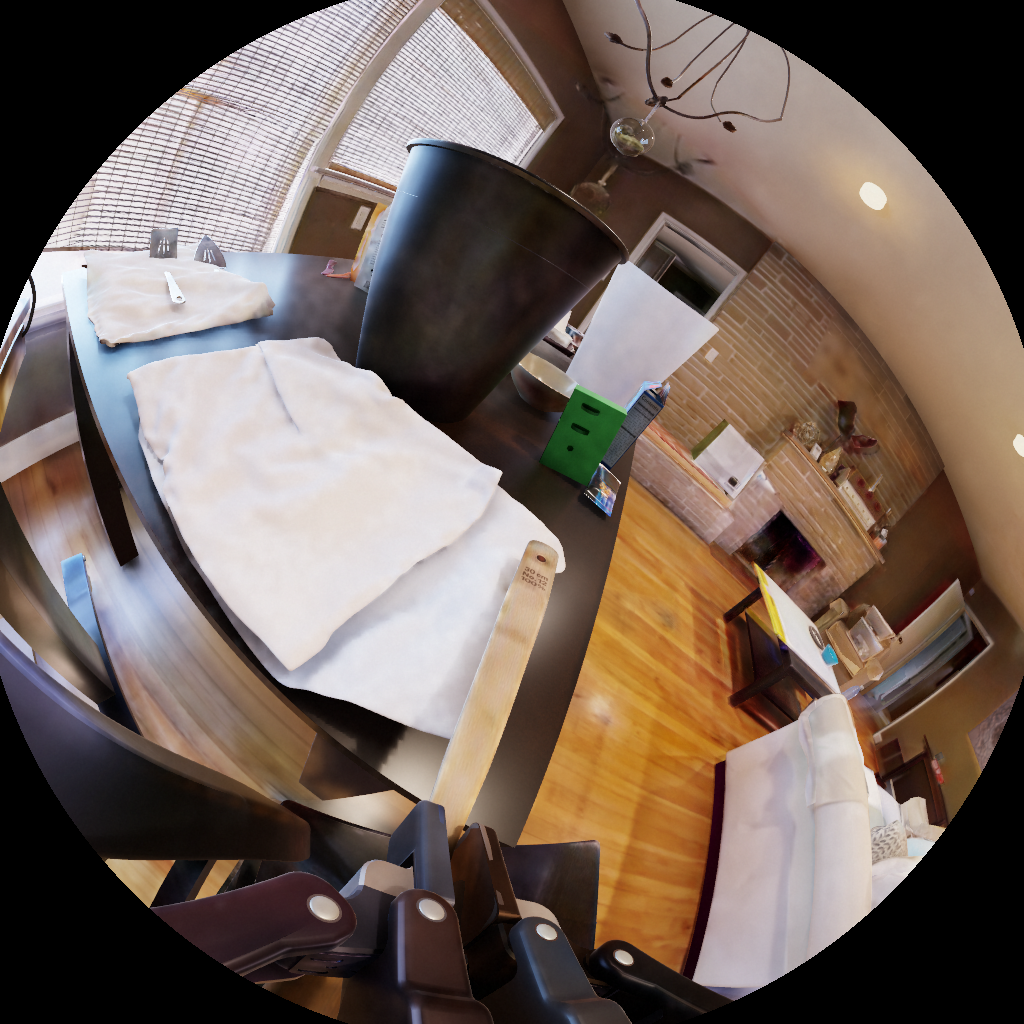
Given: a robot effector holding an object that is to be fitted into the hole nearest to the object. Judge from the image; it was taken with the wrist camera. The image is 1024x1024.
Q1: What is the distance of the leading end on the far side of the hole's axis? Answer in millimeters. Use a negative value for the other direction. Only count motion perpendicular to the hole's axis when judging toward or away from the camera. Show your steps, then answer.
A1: Leading end at (543, 547), hole at (579, 429)
Gap along the axis ≈ 244.3 mm
Pushed straight in, it lands at (579, 433)
Its miss has a component of 4.0 px away from the camera
Scale that way ≈ 0.76 px/mm
Offset = 4.0 / 0.76 = 5.3 mm
So: 5.3
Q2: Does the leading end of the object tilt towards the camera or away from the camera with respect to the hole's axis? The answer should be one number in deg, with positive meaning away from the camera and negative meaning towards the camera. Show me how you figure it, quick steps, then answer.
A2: Leading end at (543, 547)
50 mm back along its center line: (529, 589)
If it were straight, that would be at (526, 598)
The difference has a component of 8.7 px towards the camera
At about 1.28 px/mm, that's 8.7 / 1.28 = 6.8 mm
Its rear end leans asin(6.8 / 50) = 8° that way, so its leading end points away from the camera
So: 8
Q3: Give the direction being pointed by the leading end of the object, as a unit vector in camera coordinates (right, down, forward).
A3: [0.22, -0.38, 0.90]
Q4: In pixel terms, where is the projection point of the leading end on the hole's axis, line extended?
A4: (545, 541)
